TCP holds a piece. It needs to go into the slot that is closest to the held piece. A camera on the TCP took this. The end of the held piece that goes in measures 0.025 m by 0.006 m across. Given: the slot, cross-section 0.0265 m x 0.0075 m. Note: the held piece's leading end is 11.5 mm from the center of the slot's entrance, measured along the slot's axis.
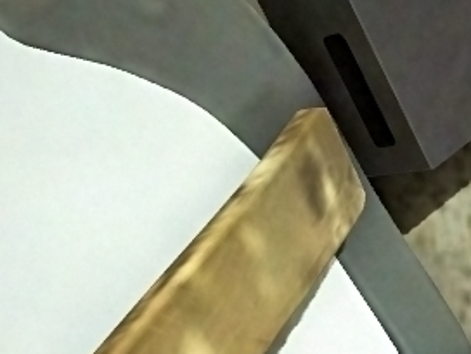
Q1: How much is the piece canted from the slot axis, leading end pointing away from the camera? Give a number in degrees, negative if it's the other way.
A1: 24
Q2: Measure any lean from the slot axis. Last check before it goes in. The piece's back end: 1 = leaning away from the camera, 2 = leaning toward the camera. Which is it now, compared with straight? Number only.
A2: 2
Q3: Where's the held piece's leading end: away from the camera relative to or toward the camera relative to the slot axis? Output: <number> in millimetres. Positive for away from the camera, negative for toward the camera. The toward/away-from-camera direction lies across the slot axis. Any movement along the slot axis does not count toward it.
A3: 3
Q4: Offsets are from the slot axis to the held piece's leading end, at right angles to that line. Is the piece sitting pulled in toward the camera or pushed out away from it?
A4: Pushed out away from the camera, 3 mm.
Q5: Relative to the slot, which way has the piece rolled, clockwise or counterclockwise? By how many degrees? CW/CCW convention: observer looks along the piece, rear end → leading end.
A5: clockwise, 6°
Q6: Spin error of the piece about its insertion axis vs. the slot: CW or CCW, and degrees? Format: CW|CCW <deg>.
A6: CW 6
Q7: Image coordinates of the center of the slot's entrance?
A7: (359, 91)
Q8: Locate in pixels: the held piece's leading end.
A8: (336, 153)
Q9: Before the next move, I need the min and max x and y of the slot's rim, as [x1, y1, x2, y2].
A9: [320, 32, 397, 148]
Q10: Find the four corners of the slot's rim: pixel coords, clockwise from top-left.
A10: (320, 37), (341, 32), (397, 145), (376, 148)
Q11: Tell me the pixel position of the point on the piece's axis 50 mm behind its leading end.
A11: (240, 282)
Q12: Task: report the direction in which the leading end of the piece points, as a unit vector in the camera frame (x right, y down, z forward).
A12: [0.24, -0.54, 0.81]
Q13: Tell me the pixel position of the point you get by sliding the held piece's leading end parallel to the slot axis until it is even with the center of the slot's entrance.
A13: (373, 127)
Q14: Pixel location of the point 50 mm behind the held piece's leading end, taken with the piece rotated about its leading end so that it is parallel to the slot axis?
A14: (152, 285)
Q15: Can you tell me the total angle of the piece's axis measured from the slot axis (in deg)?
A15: 26°
